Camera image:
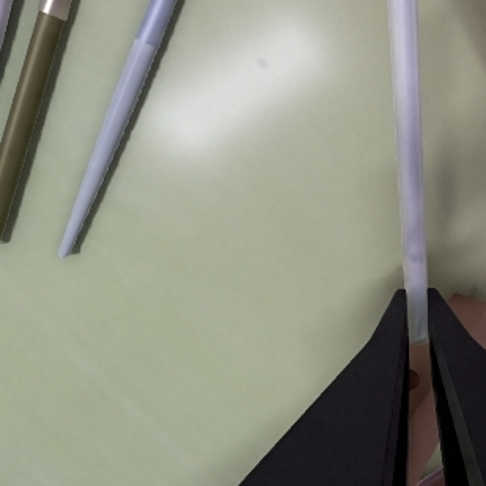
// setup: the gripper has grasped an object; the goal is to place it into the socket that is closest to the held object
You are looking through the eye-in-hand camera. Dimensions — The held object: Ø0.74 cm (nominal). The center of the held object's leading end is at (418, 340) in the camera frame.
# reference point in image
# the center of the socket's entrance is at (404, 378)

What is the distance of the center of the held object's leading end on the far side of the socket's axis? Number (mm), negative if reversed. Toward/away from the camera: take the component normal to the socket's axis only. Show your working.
Leading end at (418, 340), socket at (404, 378)
Gap along the axis ≈ 15.4 mm
Pushed straight in, it lands at (417, 380)
Its miss has a component of 0.4 px toward the camera
Scale that way ≈ 2.12 px/mm
Offset = 0.4 / 2.12 = 0.2 mm
Answer: -0.2
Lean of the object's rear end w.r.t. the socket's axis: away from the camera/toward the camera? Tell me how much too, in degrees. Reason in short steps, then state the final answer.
If it were straight, the object would be seen about 55° from end-on
It's seen about 48° from end-on
Its rear end leans 55 - 48 = 7° toward the camera, so its leading end points away from the camera
Answer: toward, 7°
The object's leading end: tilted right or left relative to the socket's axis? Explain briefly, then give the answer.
Leading end at (418, 340)
50 mm back along its center line: (411, 203)
If it were straight, that would be at (421, 197)
The difference has a component of 9.5 px left
At about 3.27 px/mm, that's 9.5 / 3.27 = 2.9 mm
Its rear end leans asin(2.9 / 50) = 3° that way, so its leading end points right
Answer: right
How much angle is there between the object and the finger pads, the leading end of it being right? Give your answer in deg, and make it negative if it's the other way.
0
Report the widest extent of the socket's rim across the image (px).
31 px
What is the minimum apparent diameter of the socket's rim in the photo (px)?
23 px
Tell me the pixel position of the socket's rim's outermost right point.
(420, 379)
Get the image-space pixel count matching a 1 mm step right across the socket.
2.8
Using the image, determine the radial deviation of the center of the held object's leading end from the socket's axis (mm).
4.7 mm
